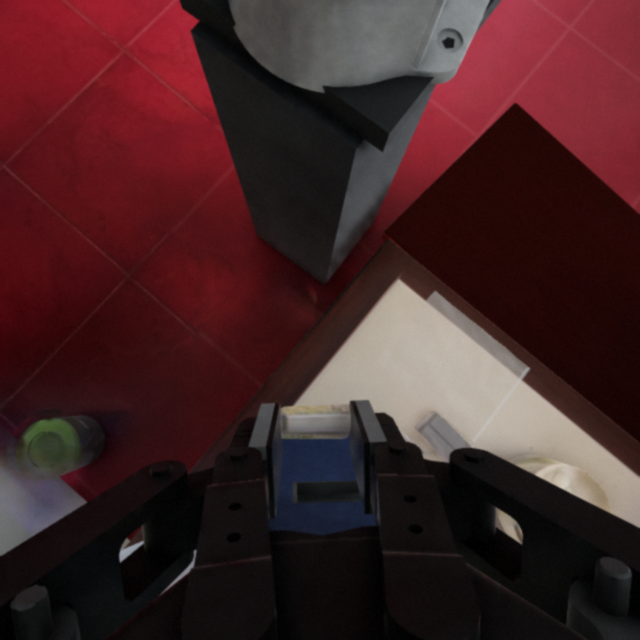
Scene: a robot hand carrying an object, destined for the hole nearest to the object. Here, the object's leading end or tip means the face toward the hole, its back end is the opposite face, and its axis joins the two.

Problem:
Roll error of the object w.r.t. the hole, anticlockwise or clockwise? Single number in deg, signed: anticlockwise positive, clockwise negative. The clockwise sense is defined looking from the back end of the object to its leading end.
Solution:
2
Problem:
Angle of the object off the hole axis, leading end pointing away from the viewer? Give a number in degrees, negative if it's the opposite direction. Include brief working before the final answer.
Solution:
If it were straight, the object would be seen about 53° from end-on
It's seen about 51° from end-on
Its back end leans 53 - 51 = 2° toward the viewer, so its leading end points away from the viewer
Answer: 2
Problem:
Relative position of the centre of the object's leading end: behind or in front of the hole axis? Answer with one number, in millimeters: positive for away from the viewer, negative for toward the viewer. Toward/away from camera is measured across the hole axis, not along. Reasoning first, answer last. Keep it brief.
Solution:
Leading end at (314, 435), hole at (333, 491)
Gap along the axis ≈ 34.4 mm
Pushed straight in, it lands at (314, 506)
Its miss has a component of 15.7 px toward the viewer
Scale that way ≈ 1.85 px/mm
Offset = 15.7 / 1.85 = 8.5 mm
Answer: -8.5
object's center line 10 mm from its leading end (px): (314, 413)
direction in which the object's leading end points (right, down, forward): [0.00, 0.91, 0.41]
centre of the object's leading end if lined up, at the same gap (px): (335, 422)
